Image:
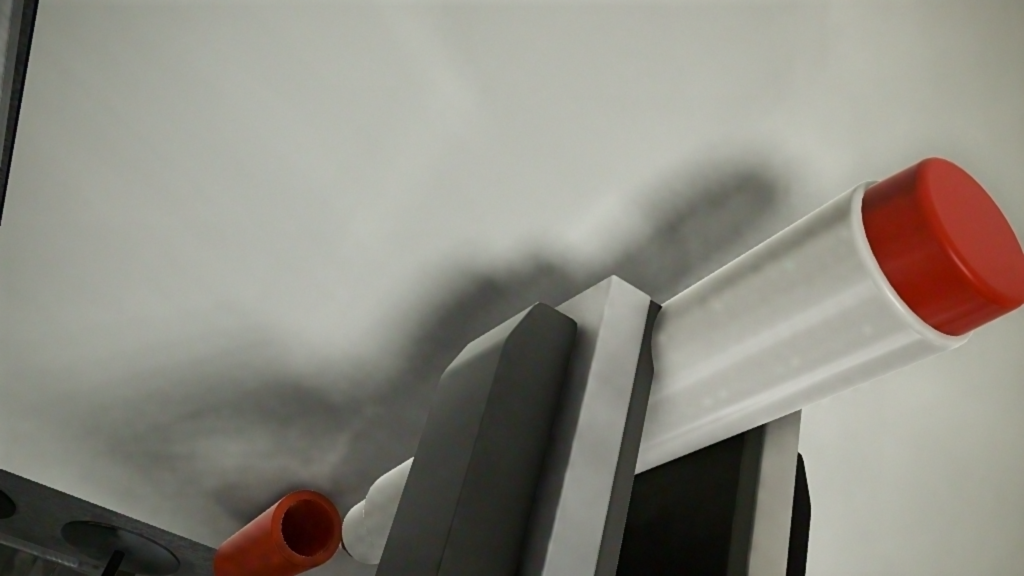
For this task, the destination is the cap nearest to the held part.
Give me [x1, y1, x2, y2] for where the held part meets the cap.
[210, 336, 450, 576]
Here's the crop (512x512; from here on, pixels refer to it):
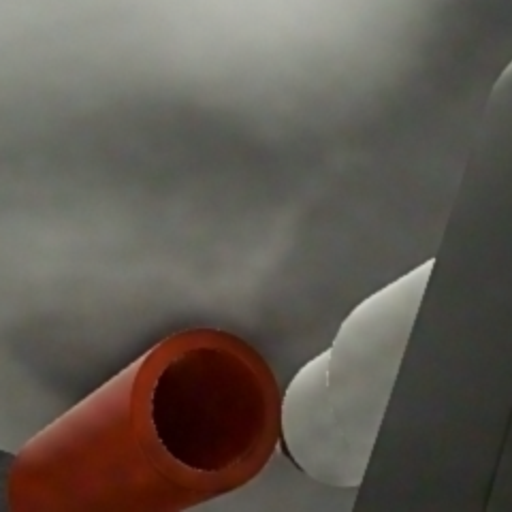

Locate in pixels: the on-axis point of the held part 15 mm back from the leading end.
(355, 412)

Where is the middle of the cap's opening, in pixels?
(210, 407)

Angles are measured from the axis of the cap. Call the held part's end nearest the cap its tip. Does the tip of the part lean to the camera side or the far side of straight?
It leans to the far side, by 7°.

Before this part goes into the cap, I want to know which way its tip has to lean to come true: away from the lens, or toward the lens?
Toward the lens

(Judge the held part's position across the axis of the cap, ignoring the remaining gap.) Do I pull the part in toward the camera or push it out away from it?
Push it out away from the camera, 5.8 mm.

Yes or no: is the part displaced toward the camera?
Yes

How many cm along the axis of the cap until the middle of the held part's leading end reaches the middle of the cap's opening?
1.94 cm

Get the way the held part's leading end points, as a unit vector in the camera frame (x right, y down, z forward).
[-0.54, 0.43, 0.73]

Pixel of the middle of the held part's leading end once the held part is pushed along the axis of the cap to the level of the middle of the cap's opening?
(189, 495)

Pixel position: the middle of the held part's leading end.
(286, 447)

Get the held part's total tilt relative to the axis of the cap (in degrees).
7
